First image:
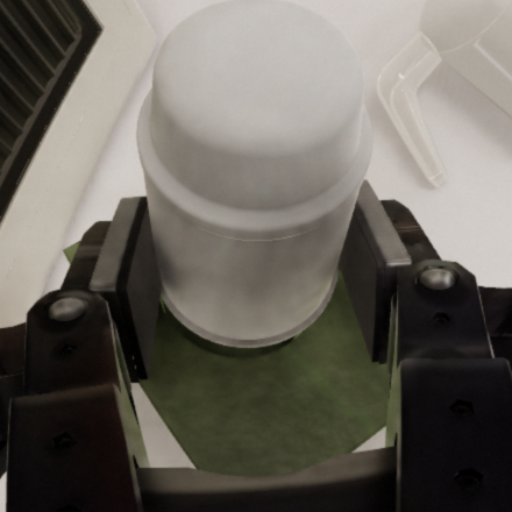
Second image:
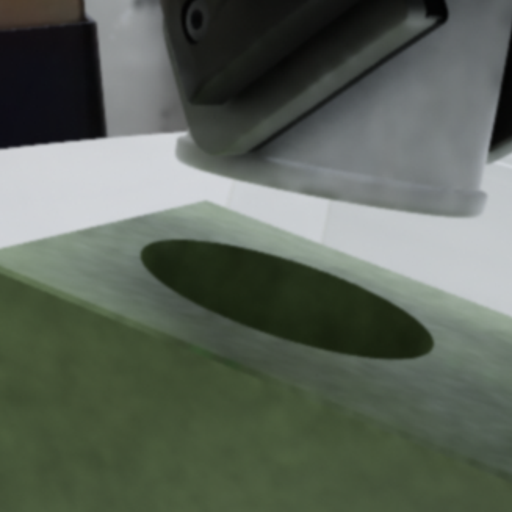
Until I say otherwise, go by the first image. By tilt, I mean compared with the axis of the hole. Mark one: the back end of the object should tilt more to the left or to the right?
right
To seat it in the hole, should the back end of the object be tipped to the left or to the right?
right
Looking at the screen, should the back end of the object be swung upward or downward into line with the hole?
downward
